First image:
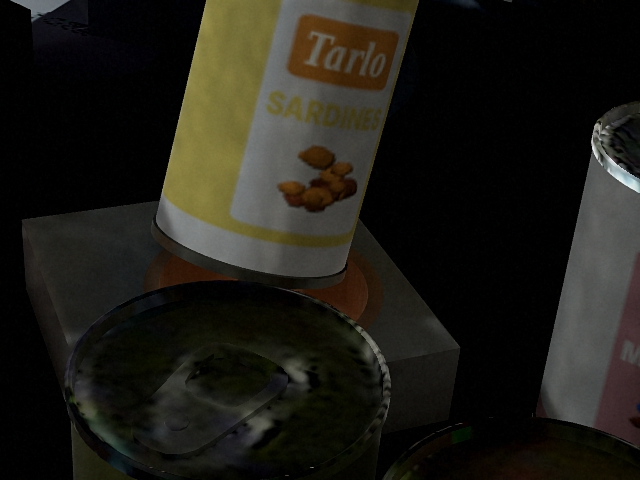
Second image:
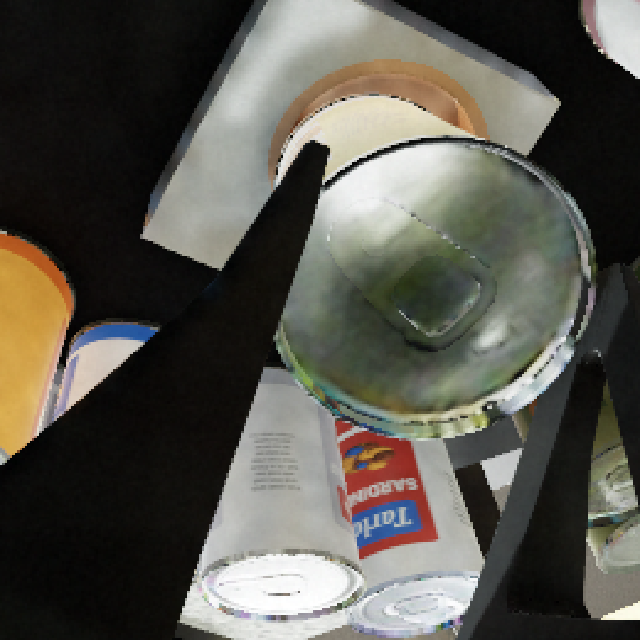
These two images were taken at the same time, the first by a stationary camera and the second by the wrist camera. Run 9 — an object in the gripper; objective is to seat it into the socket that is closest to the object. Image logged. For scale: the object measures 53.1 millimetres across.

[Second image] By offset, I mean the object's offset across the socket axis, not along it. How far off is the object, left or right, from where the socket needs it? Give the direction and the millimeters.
5 mm left
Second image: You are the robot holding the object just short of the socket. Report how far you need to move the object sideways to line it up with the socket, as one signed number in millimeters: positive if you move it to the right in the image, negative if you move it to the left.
+5 mm
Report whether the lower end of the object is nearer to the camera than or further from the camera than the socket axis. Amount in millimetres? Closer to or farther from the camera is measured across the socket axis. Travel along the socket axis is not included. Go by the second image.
0 mm
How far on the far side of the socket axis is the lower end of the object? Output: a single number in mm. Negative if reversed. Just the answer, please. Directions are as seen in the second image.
0
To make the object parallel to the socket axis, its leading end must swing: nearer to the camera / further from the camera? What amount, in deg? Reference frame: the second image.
nearer, 19 degrees
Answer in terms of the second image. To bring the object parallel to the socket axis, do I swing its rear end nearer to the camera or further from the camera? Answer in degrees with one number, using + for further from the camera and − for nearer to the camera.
19
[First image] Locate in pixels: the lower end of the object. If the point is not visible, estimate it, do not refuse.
[248, 249]
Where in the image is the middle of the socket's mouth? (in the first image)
[264, 285]
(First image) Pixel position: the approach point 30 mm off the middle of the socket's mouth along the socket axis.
[269, 189]
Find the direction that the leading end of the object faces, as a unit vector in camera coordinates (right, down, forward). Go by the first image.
[-0.25, 0.93, 0.27]
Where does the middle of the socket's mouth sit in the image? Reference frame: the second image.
[381, 163]
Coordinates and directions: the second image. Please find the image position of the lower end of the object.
[371, 188]
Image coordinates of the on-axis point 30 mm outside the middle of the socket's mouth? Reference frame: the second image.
[401, 220]
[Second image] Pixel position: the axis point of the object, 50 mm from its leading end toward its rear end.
[401, 237]
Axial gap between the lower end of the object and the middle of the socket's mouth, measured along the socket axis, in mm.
10 mm
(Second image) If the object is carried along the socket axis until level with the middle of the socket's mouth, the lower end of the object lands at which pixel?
[365, 170]
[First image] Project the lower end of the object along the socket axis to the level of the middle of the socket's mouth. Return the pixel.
[247, 281]
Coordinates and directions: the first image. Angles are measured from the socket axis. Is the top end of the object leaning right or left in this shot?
Right.
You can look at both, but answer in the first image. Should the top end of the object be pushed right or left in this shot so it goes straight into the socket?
Left.
